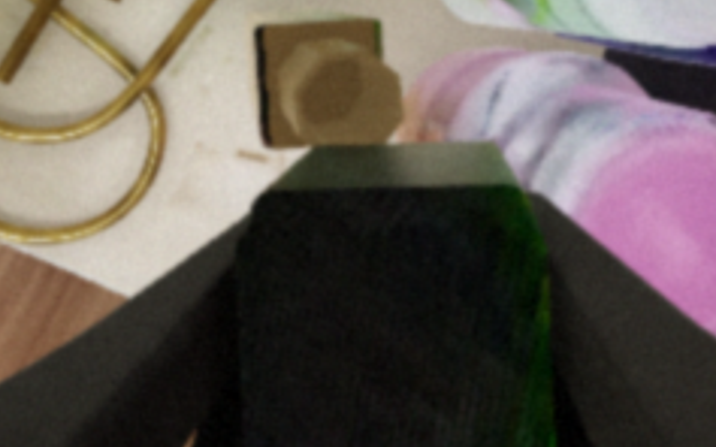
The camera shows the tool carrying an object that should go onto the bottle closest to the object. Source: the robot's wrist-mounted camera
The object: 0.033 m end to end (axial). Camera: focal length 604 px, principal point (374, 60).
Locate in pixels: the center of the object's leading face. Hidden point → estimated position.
(406, 253)
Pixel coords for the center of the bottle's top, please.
(350, 105)
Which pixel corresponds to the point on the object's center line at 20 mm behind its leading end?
(399, 312)
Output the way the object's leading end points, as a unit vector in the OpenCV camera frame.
[0.09, 0.00, 1.00]
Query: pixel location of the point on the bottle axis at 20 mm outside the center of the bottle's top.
(376, 127)
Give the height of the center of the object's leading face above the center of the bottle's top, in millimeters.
38.3
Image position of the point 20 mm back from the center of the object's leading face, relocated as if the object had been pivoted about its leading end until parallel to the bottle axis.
(462, 329)
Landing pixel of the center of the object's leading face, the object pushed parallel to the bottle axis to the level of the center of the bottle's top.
(347, 174)
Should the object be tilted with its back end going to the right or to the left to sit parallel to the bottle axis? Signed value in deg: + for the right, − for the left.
20
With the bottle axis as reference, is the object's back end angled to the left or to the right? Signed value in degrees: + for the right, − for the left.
-20
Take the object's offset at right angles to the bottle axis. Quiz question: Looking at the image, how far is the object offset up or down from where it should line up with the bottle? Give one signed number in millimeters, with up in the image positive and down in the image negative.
-14.1 mm
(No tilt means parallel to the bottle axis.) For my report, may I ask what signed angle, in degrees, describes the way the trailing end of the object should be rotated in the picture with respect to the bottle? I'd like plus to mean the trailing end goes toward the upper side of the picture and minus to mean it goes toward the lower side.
-6°
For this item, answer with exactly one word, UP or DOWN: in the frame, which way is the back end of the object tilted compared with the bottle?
UP
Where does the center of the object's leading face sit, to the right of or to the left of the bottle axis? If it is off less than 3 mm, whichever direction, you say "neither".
neither
